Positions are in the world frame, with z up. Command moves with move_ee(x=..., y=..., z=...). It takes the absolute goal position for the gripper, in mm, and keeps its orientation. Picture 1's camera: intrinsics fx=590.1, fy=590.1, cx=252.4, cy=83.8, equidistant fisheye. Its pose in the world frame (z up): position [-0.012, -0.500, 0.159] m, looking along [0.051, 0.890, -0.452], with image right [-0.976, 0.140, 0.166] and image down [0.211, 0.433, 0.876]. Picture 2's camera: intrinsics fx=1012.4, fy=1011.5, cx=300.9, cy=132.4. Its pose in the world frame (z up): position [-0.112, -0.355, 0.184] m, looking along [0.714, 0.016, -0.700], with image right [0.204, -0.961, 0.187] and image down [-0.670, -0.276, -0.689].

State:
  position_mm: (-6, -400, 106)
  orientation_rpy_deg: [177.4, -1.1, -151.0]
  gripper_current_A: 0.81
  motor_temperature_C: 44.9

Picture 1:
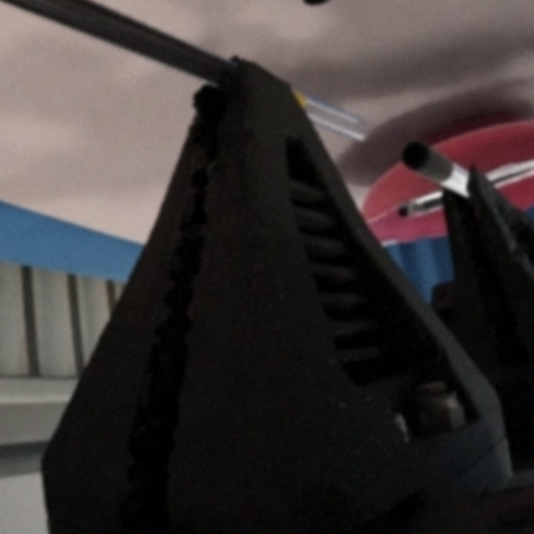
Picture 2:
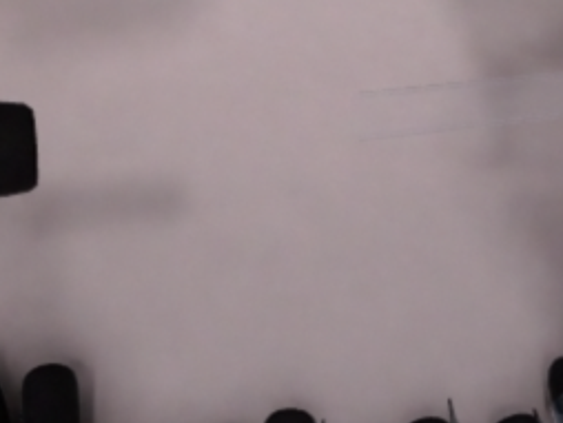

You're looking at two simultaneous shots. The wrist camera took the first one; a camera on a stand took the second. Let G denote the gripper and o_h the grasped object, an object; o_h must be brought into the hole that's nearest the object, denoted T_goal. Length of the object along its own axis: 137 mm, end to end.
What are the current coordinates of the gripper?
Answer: (-6, -400, 106)

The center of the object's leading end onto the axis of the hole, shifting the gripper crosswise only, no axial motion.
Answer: move_ee(x=-7, y=-401, z=105)

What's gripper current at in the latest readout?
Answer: 0.81 A
